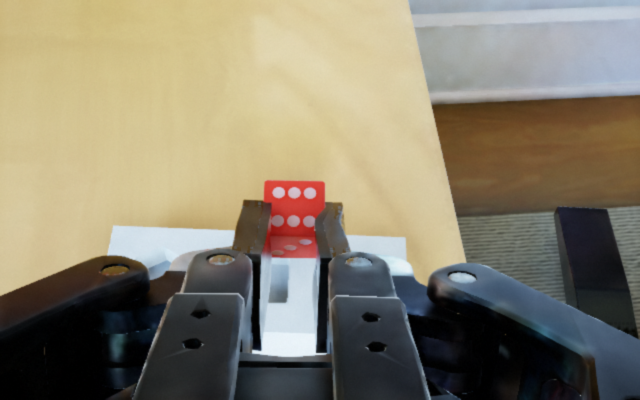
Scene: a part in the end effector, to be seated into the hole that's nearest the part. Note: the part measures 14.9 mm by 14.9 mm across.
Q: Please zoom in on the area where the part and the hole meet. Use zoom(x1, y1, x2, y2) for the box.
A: zoom(180, 160, 410, 390)
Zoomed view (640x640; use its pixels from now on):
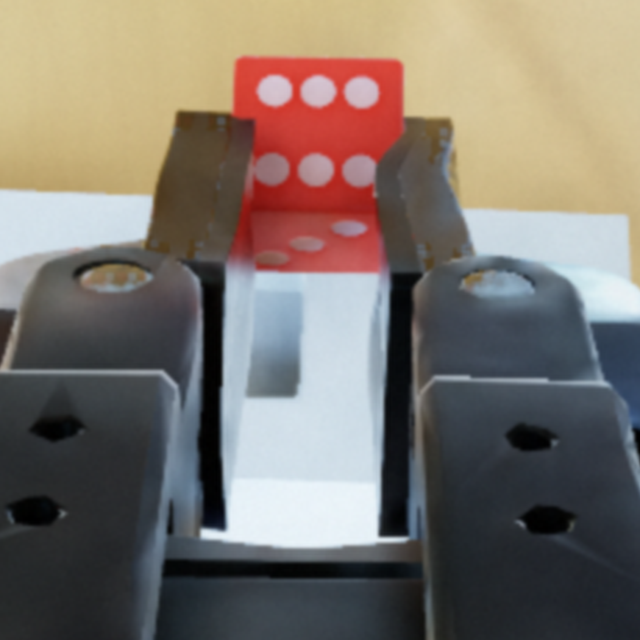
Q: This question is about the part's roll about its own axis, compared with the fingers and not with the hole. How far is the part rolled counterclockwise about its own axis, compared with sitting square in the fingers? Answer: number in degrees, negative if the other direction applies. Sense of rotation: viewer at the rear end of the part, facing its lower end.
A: 0
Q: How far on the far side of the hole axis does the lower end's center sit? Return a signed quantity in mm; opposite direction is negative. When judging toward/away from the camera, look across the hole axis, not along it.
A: -1.5
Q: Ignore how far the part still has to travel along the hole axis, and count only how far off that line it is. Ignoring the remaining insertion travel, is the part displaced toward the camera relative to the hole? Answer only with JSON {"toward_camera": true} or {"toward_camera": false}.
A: {"toward_camera": true}
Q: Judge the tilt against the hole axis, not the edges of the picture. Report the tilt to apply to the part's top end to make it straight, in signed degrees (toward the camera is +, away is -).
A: -5°
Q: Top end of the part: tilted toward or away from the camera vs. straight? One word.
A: toward
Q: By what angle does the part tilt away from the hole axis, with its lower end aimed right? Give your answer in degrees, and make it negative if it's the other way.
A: 1
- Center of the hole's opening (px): (221, 321)
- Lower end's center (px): (318, 200)
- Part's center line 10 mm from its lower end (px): (317, 154)
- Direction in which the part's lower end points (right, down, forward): [-0.02, 0.45, 0.89]
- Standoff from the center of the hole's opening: 27.2 mm
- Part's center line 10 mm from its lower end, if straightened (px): (318, 144)
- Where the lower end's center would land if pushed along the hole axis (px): (316, 331)
